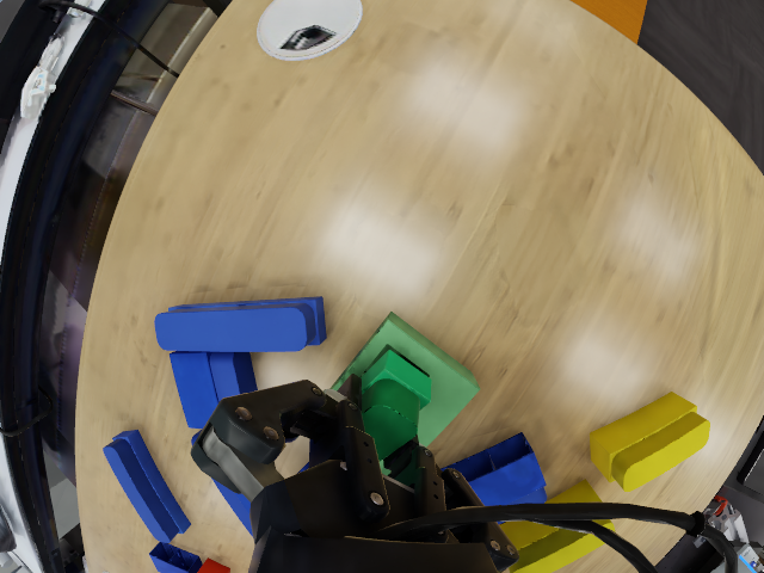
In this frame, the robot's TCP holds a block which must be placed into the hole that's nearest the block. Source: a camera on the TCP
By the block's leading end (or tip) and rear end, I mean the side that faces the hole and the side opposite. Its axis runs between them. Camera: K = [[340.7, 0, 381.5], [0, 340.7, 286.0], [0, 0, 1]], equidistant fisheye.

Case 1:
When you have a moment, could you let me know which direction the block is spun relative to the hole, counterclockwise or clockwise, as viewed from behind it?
Clockwise
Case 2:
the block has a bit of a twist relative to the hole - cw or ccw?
cw
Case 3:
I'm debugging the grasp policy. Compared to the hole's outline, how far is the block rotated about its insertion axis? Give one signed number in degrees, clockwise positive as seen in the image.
2°
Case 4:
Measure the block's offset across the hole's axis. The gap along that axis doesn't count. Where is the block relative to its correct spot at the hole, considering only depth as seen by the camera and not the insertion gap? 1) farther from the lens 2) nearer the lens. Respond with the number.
2
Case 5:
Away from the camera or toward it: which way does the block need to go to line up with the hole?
away
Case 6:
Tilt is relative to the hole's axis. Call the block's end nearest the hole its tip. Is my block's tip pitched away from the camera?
No.
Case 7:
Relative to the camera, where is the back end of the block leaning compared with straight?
Away from the camera
